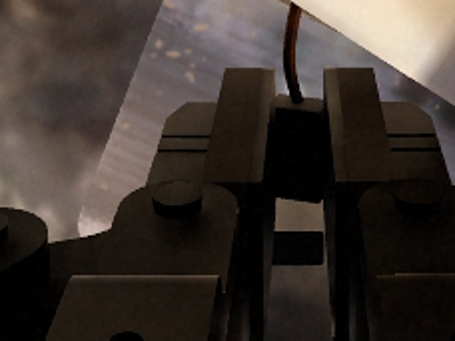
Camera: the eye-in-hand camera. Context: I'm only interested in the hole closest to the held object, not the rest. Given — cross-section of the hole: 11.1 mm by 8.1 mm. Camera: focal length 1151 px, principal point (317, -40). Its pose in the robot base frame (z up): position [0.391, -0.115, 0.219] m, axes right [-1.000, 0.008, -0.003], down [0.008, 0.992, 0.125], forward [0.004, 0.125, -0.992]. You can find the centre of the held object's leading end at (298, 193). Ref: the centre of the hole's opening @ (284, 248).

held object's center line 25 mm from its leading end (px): (297, 27)
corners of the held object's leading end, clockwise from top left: (277, 181), (330, 189), (320, 205), (266, 197)
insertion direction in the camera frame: [0.01, 0.93, 0.36]
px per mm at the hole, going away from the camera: 4.2
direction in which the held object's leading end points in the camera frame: [0.00, 0.96, 0.28]
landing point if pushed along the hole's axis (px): (299, 233)
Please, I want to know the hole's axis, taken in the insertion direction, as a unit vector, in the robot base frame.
[0.00, 0.97, -0.24]
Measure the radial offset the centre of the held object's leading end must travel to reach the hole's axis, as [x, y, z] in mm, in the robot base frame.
[2.0, 0.8, 3.3]
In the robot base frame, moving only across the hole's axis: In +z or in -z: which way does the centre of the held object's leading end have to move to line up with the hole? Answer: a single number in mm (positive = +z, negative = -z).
3.3
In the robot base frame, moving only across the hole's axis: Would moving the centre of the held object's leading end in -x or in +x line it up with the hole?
+x
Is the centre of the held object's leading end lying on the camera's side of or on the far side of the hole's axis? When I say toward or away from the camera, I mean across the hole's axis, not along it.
far side
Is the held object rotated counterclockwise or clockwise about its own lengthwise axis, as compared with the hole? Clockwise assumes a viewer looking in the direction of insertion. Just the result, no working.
clockwise
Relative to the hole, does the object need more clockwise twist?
No.
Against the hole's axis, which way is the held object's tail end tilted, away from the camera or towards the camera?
away
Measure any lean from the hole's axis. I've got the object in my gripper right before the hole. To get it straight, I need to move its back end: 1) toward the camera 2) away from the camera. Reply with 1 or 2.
1
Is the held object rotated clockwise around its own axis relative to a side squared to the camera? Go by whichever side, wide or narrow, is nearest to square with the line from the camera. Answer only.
yes
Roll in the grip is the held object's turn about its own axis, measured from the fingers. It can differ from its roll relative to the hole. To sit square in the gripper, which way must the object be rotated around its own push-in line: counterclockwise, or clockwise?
It must be rotated counterclockwise, by 18 degrees.
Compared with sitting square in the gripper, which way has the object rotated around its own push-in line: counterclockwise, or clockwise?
It has rotated clockwise, by 18 degrees.
